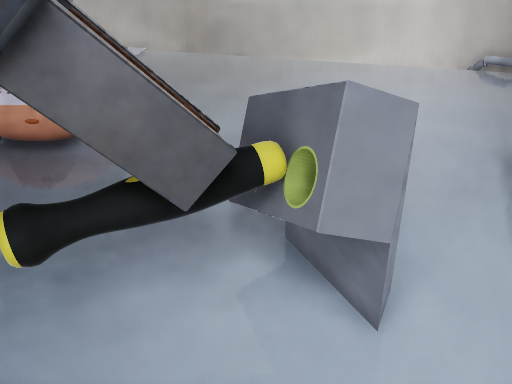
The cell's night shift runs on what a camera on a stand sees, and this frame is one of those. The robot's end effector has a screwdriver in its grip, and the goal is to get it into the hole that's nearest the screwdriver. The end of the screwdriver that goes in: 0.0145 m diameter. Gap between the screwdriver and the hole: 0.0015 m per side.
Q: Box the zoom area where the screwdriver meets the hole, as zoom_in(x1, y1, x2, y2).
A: zoom_in(200, 90, 350, 240)
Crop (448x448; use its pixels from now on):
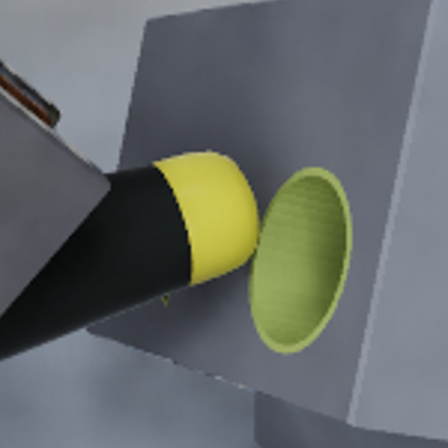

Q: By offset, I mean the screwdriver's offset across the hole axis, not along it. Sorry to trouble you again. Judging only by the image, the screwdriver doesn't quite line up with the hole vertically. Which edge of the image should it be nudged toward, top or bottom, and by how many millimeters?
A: Bottom, 4.8 mm

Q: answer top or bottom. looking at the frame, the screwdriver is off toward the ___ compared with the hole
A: top

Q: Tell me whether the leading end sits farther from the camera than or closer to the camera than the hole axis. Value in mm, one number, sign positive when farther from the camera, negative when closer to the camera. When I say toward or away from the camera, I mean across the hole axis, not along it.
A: 10.2

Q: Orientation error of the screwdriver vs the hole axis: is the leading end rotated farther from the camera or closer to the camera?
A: Closer

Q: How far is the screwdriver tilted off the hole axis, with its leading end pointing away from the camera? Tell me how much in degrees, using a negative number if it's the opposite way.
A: -6.3

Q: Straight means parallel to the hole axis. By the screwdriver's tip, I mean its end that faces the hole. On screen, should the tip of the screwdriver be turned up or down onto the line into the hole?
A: down

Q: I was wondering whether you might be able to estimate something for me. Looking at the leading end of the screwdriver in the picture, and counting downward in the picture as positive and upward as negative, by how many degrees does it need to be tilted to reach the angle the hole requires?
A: +27.3°
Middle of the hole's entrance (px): x=297, y=260
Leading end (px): x=246, y=202
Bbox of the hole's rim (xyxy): [253, 175, 346, 345]
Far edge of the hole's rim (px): x=256, y=250
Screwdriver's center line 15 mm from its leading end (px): x=116, y=241
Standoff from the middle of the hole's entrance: 1.7 mm
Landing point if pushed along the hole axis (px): x=259, y=205
